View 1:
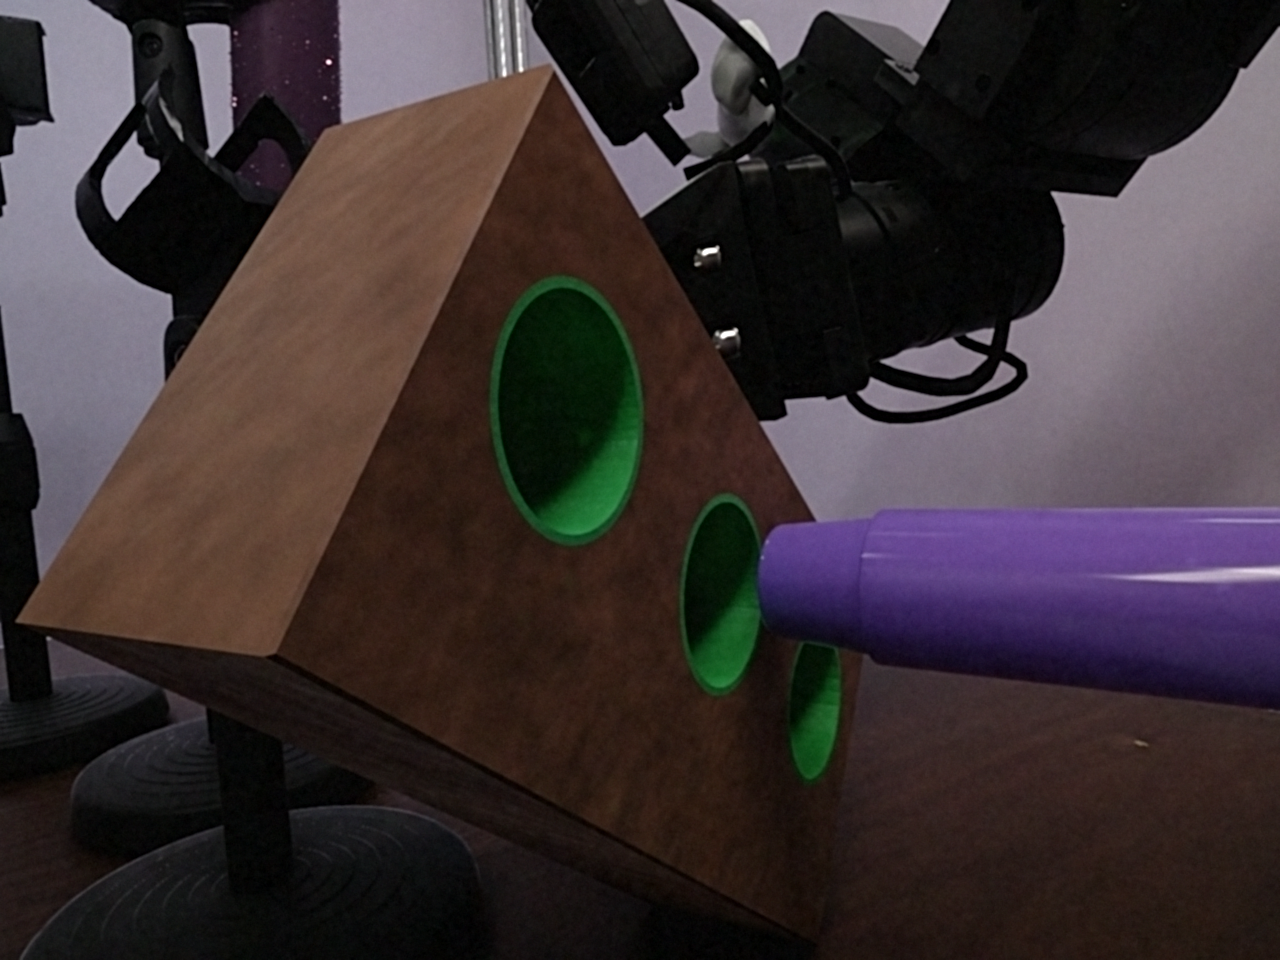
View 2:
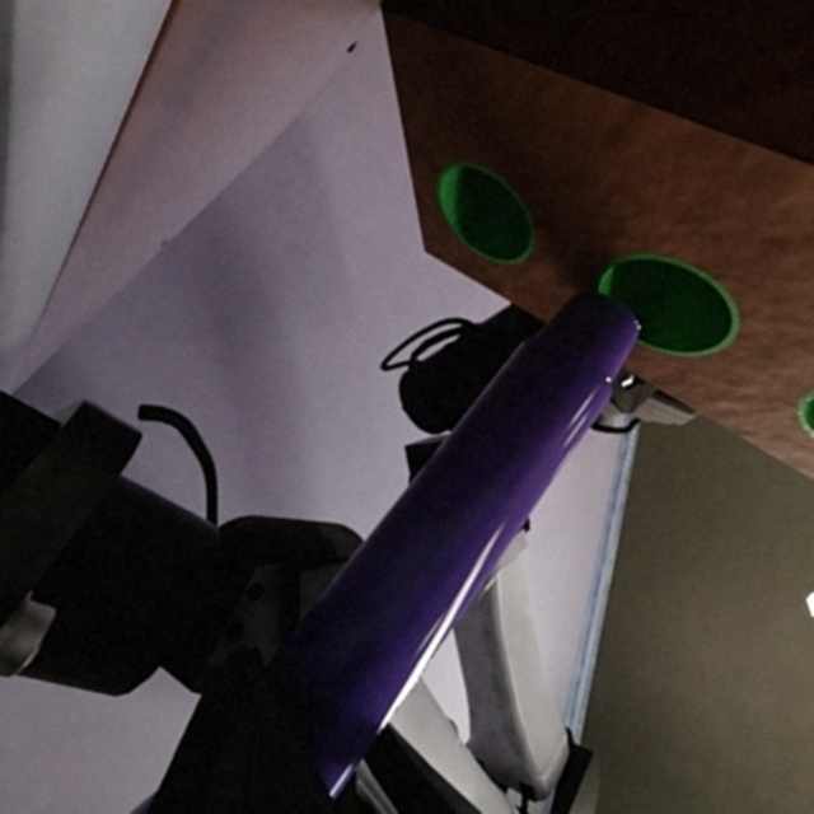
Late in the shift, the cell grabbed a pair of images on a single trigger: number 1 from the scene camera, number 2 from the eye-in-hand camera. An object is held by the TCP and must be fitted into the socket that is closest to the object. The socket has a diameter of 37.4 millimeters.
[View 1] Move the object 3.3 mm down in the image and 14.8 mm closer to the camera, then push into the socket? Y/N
Yes. It's already straight, so go ahead.
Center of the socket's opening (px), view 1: (726, 593)
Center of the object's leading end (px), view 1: (777, 580)
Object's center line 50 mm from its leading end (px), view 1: (1027, 594)
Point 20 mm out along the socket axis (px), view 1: (821, 599)
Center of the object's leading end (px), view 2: (603, 317)
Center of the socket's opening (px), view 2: (658, 309)
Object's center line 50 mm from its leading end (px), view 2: (513, 438)
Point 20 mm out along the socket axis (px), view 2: (621, 359)
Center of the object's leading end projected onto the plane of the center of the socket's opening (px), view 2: (612, 305)
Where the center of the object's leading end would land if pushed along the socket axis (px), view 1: (755, 579)
